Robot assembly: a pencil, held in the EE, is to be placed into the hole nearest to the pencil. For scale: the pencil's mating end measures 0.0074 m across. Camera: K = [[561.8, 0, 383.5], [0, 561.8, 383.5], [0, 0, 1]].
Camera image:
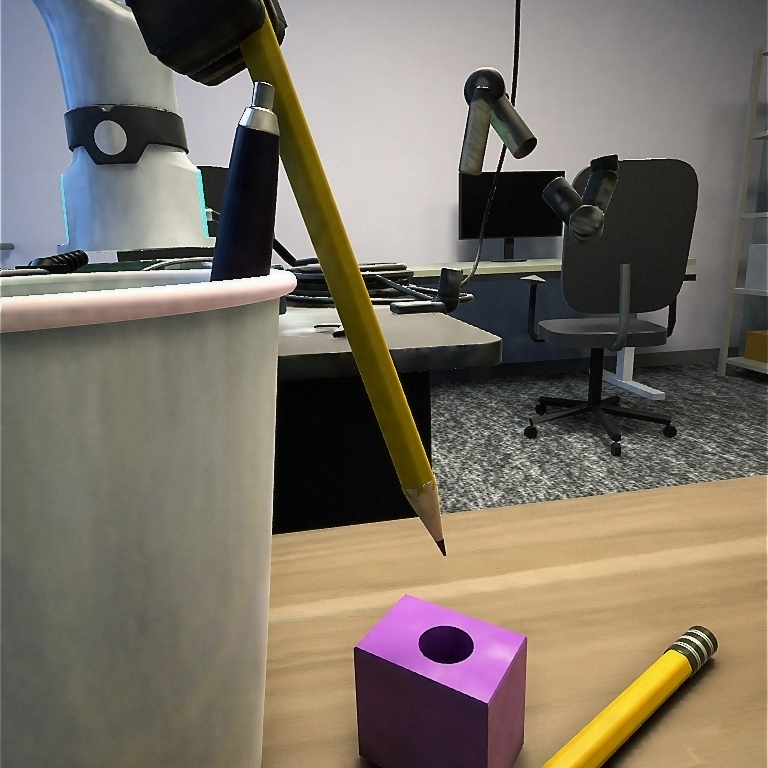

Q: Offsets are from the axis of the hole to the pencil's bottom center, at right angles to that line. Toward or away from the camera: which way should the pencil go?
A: Toward the camera

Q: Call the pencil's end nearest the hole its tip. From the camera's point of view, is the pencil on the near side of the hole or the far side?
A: The far side.

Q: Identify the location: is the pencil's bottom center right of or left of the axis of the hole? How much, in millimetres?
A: Left, 0.1 mm

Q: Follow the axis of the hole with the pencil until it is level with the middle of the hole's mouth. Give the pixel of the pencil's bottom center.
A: (445, 635)

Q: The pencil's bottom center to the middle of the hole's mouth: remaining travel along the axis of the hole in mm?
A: 19.7 mm

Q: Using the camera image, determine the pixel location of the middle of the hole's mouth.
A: (445, 643)

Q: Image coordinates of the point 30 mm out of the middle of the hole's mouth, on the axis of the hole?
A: (445, 517)

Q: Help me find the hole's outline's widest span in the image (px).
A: 55 px

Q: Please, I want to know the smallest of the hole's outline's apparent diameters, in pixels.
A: 38 px

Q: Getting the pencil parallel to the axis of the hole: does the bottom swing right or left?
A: Left

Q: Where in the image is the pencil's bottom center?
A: (445, 555)

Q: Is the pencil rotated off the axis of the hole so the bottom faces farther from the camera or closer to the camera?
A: Closer

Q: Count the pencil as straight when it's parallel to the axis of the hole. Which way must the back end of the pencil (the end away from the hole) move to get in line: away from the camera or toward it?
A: Toward it
